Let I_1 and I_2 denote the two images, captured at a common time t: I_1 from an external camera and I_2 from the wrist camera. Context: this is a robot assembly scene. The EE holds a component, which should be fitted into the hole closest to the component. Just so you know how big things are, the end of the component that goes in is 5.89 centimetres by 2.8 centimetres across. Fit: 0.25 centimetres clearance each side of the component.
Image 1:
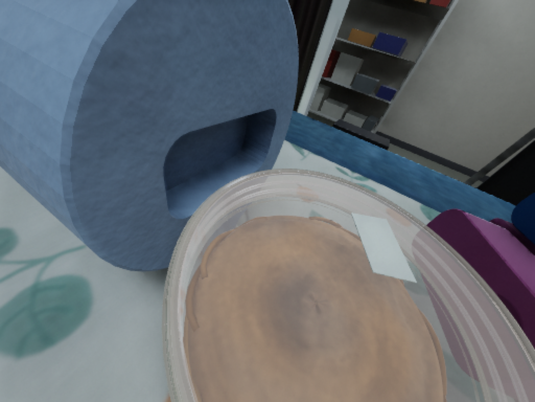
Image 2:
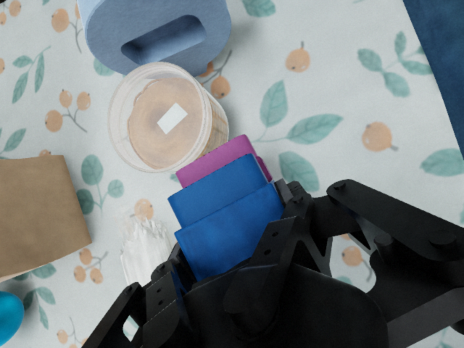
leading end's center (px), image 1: (457, 274)
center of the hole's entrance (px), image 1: (234, 158)
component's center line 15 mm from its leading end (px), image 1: (499, 293)
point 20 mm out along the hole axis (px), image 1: (275, 180)
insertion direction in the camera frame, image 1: [-0.83, -0.49, 0.25]
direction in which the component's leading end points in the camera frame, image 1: [-0.91, -0.40, 0.07]
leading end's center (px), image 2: (211, 154)
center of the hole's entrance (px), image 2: (164, 42)
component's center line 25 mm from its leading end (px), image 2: (227, 184)
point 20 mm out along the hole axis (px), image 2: (171, 67)
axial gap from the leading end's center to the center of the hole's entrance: 92 mm
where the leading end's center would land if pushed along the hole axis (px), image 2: (181, 40)
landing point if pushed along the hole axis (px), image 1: (248, 160)

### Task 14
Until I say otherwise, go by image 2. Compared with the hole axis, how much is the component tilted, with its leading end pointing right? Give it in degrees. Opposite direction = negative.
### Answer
-12

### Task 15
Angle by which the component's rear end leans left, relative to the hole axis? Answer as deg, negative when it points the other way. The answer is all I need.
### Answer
-12

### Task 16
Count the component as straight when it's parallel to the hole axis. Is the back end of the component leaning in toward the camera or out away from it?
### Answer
toward

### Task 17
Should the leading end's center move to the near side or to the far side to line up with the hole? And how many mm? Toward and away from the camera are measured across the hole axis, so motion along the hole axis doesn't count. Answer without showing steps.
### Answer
1 mm to the near side

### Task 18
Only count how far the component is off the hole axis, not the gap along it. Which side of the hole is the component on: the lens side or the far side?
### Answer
the far side

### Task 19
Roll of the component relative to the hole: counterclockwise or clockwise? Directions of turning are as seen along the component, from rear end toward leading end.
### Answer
clockwise
